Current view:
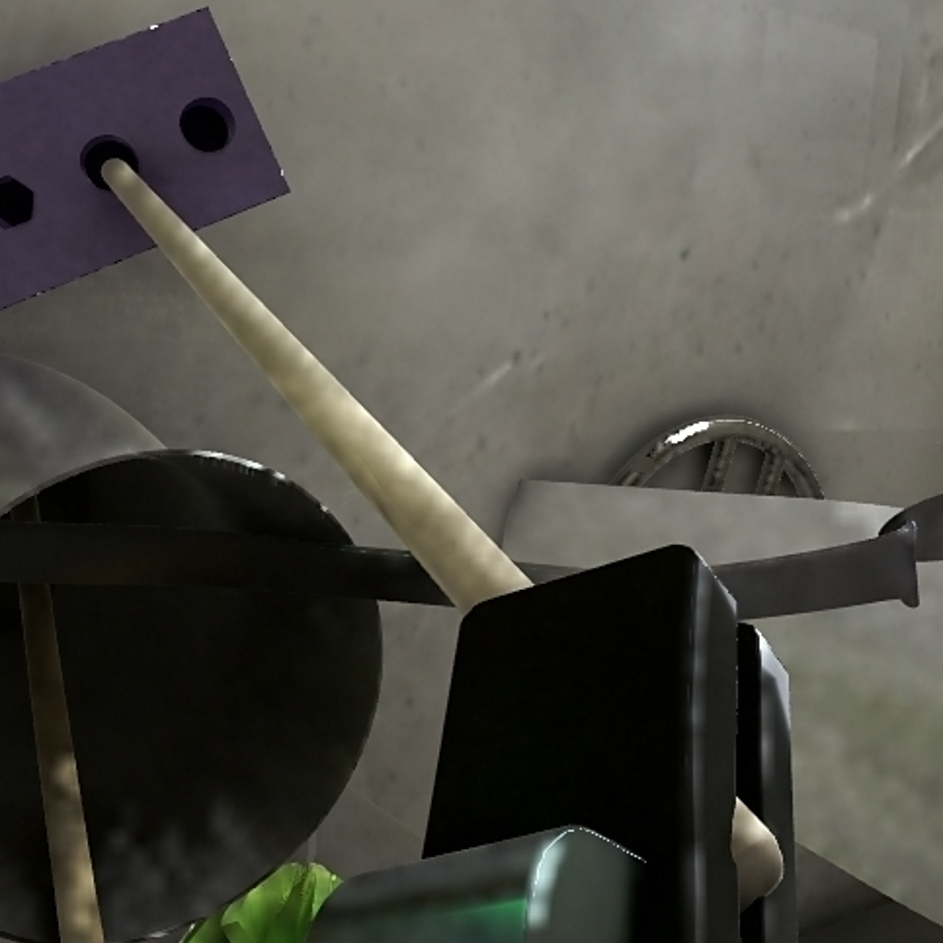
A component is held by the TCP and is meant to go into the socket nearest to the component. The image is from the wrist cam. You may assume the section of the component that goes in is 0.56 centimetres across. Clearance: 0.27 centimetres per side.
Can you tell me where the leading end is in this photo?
(114, 170)
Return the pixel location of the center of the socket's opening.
(109, 162)
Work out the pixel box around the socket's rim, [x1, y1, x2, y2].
[79, 134, 138, 190]
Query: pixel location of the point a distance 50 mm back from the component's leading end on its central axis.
(170, 233)
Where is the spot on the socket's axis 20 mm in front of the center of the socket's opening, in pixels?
(107, 159)
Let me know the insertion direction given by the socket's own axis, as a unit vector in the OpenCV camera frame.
[-0.34, -0.16, 0.93]
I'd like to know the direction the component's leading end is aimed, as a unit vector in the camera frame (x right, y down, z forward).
[-0.49, -0.37, 0.79]
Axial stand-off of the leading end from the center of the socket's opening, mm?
Hard to tell when looking along the axis: probably 0 to 11 mm. A side view would help.
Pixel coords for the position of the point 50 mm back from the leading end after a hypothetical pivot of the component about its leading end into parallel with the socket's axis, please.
(108, 162)
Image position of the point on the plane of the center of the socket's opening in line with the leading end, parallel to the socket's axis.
(114, 170)
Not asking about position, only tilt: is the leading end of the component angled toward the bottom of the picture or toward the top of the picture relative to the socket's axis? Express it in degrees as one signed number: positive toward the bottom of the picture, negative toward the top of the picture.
-14
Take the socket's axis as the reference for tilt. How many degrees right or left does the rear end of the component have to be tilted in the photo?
10° left.
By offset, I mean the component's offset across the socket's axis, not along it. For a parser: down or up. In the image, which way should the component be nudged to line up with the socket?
up
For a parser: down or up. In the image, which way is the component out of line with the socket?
down
